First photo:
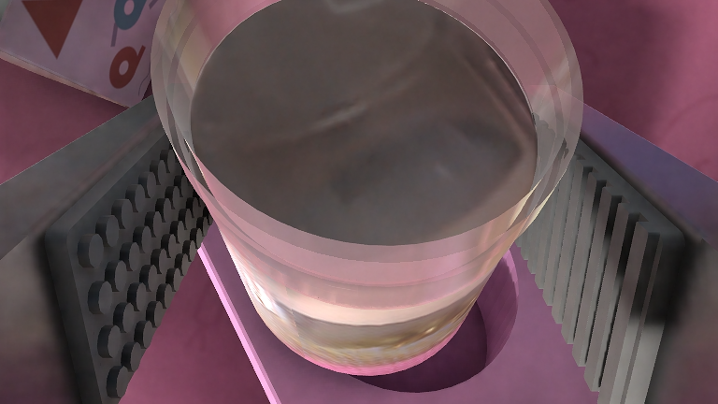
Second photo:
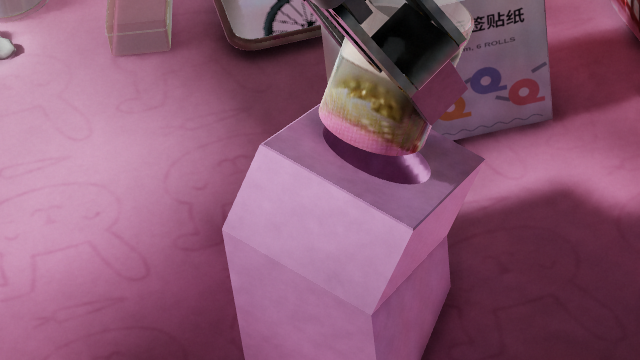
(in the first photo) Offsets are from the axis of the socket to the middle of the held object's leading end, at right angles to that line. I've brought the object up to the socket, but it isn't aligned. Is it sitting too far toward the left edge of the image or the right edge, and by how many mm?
The left edge, 9.6 mm
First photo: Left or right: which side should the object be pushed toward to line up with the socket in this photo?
right
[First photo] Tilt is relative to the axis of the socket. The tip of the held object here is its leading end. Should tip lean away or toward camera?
toward
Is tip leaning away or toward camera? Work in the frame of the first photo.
away
